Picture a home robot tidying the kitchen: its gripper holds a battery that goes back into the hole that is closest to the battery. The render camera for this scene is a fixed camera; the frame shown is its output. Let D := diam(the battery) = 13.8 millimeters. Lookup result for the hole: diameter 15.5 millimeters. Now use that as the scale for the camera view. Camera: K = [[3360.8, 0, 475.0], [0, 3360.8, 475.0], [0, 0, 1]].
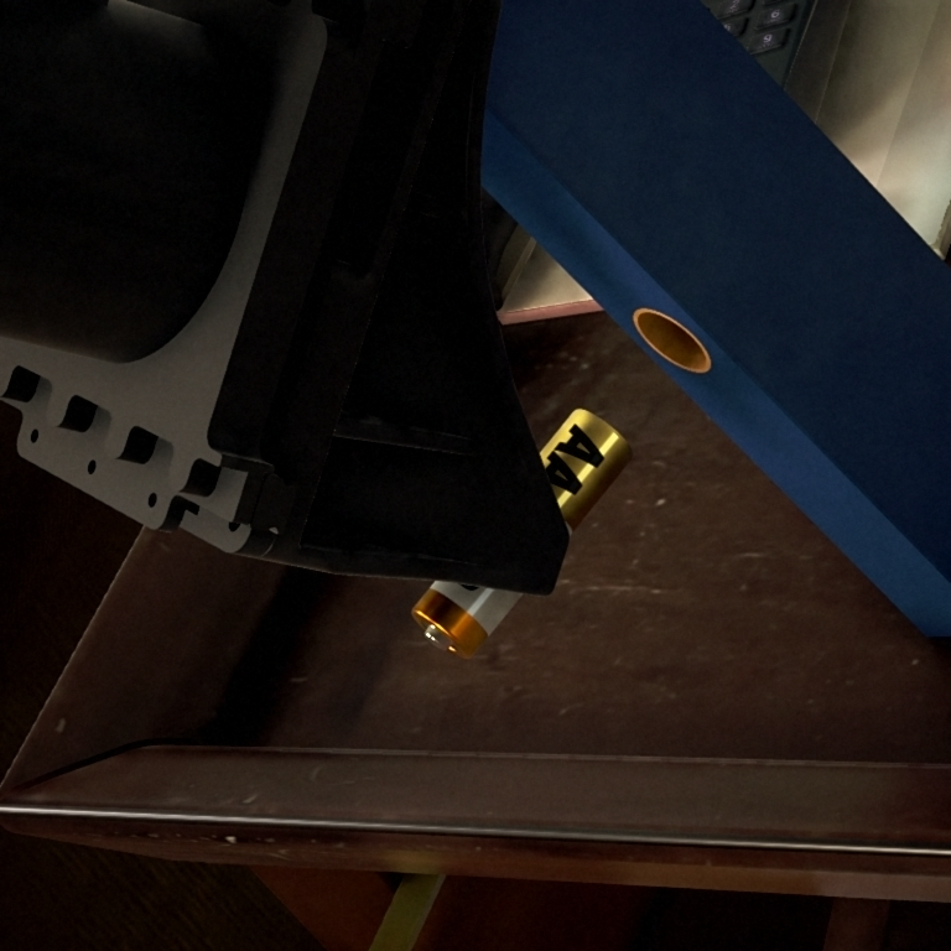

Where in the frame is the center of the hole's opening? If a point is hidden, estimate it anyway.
[671, 340]

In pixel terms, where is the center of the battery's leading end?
[605, 431]

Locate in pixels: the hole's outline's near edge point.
[681, 327]

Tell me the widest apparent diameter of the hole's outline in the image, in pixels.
83

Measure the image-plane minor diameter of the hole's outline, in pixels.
32

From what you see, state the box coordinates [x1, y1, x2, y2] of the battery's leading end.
[576, 407, 635, 456]

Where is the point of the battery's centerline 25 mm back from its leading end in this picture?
[521, 535]

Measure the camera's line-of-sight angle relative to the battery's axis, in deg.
76

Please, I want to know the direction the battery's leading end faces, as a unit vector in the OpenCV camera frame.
[0.62, -0.76, 0.20]

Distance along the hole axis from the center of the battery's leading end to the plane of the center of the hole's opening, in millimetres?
24 mm

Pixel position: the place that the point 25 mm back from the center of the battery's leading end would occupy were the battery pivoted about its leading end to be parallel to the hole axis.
[526, 534]

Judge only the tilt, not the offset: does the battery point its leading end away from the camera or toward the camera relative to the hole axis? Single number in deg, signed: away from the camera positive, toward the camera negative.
-7

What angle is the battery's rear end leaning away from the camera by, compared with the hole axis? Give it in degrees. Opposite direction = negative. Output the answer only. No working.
7

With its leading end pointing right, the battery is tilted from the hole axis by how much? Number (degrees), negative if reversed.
1

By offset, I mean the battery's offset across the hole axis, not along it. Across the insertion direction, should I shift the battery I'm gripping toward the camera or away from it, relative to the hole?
I should shift it away from the camera.

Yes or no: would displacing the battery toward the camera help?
No

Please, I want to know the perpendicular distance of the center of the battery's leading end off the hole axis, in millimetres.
3
